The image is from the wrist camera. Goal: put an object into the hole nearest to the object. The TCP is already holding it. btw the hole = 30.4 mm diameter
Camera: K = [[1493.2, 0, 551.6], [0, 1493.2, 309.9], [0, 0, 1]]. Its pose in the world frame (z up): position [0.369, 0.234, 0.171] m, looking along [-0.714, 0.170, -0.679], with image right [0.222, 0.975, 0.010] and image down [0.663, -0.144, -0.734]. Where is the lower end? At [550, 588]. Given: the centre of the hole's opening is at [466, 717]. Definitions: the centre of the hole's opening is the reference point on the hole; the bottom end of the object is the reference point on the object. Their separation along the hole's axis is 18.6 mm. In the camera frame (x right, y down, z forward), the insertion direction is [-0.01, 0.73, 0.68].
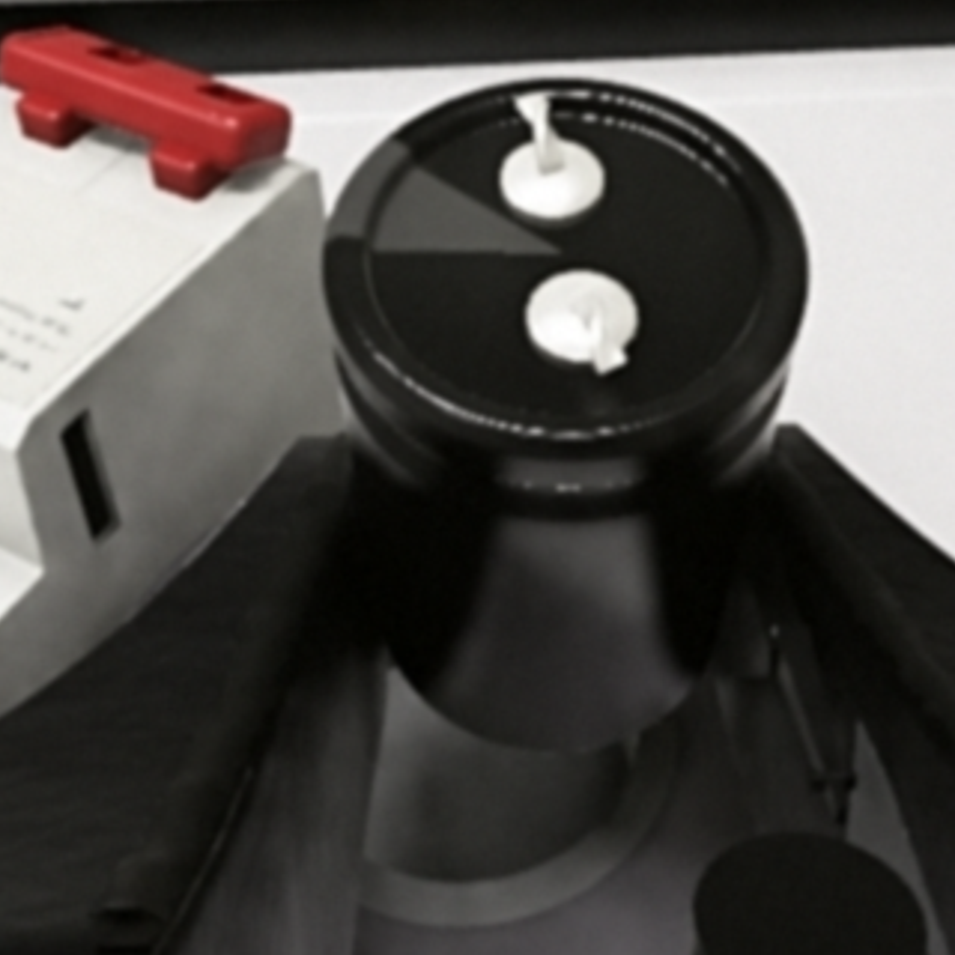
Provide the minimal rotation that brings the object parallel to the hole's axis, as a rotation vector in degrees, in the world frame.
[-2, -11, 0]

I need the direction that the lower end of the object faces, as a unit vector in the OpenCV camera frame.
[-0.02, 0.60, 0.80]

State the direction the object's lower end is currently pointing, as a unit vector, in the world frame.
[-0.18, 0.03, -0.98]

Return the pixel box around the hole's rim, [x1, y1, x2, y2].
[293, 578, 638, 882]

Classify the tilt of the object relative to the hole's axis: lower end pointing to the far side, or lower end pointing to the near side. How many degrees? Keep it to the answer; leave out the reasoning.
11° to the far side

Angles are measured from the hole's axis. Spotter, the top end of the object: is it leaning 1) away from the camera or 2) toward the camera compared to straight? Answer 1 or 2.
2

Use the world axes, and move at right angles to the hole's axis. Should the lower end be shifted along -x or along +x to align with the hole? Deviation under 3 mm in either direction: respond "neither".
neither

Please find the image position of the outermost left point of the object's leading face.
[376, 592]

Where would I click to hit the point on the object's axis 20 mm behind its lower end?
[556, 460]

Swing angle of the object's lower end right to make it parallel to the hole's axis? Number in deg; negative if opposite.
0

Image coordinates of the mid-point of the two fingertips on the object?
[550, 527]

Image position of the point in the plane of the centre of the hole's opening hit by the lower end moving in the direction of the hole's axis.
[548, 715]
